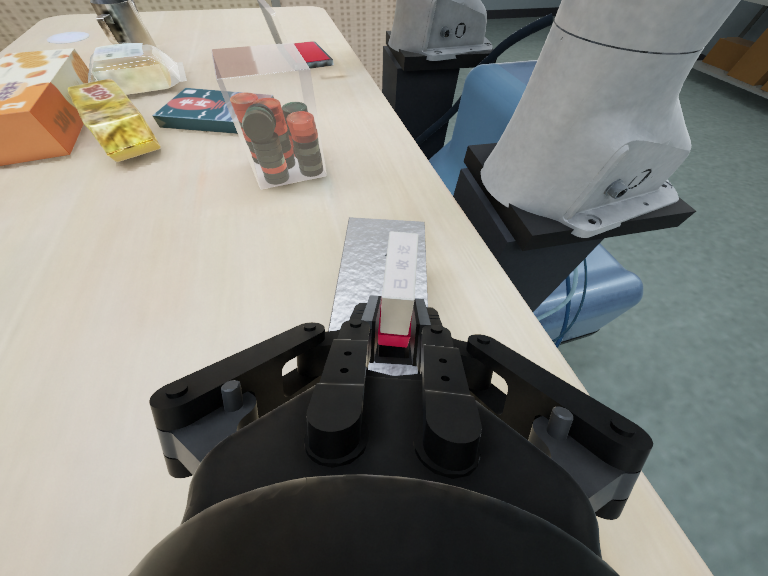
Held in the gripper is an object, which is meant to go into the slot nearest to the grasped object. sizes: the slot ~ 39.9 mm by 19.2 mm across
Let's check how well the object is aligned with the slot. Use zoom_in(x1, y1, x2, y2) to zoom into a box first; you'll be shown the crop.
zoom_in(270, 170, 510, 410)
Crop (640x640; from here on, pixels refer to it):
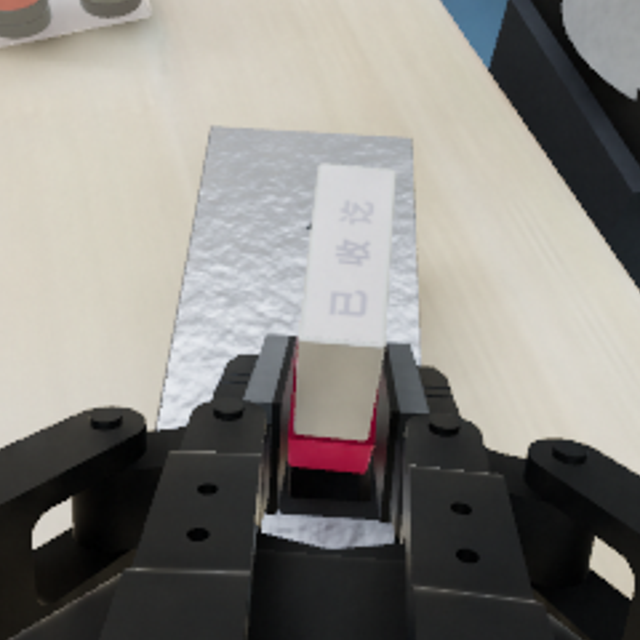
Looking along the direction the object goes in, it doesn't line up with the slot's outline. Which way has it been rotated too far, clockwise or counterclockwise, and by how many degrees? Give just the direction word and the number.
clockwise 3
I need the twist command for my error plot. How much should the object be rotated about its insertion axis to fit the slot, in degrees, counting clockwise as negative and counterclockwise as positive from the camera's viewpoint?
3°
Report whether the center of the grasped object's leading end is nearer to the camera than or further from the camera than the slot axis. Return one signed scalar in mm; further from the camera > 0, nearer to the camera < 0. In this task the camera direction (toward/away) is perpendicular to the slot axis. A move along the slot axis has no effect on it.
+4.1
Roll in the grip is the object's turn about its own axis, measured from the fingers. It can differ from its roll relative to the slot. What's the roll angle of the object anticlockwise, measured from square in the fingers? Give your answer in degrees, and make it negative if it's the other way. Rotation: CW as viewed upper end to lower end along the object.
-2
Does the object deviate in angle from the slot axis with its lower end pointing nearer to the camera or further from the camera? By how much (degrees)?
8° further
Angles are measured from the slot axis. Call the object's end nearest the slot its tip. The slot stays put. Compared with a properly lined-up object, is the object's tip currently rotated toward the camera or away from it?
The tip is rotated 8° away from the camera.
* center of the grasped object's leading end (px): (334, 390)
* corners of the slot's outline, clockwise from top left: (297, 348), (372, 353), (371, 502), (287, 497)
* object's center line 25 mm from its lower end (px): (338, 349)
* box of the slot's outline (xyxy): [287, 348, 372, 502]
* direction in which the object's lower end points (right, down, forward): [0.00, 0.44, 0.90]
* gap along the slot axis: 7.7 mm
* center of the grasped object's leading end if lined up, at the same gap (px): (334, 406)
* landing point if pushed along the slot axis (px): (332, 405)
